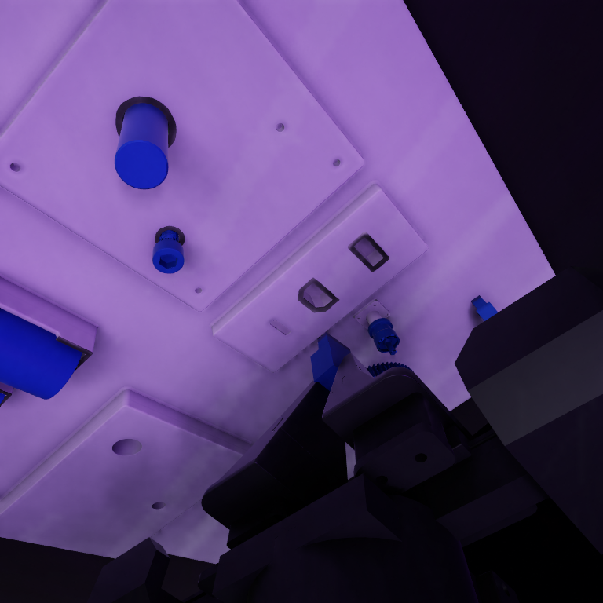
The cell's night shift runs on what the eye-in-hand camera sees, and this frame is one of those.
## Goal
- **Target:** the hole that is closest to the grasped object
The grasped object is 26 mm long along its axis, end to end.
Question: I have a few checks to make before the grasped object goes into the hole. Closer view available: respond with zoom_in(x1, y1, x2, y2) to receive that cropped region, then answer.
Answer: zoom_in(220, 260, 380, 420)
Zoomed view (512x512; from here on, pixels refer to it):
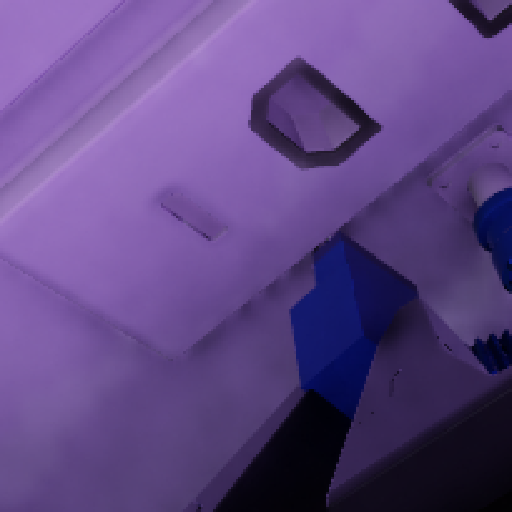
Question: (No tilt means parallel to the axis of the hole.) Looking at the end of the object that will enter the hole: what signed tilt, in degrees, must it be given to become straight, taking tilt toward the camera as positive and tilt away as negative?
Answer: 7°
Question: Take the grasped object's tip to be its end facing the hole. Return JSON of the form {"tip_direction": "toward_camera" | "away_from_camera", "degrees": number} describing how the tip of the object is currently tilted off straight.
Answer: {"tip_direction": "away_from_camera", "degrees": 7}
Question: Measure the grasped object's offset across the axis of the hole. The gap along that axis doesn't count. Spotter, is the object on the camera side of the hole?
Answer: No
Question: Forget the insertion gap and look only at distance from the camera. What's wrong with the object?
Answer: Too far from the camera.
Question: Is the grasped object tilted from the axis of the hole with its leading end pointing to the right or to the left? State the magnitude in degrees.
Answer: 7° right
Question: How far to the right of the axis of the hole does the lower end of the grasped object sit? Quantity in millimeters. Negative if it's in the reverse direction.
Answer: -2.1
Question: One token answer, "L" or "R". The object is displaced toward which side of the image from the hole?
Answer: L
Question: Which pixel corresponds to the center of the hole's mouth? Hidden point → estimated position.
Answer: (309, 120)
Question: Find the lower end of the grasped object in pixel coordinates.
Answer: (360, 274)
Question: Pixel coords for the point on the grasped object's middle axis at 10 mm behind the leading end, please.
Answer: (369, 318)
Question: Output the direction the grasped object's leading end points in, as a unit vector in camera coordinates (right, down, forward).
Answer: [-0.08, -0.56, 0.83]
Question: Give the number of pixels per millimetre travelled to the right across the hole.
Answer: 5.9
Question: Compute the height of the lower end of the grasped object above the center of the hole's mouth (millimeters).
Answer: 36.0
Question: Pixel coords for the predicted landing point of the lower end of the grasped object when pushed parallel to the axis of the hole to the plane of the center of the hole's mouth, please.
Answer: (299, 131)
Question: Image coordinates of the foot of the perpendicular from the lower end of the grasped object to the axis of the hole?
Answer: (370, 263)
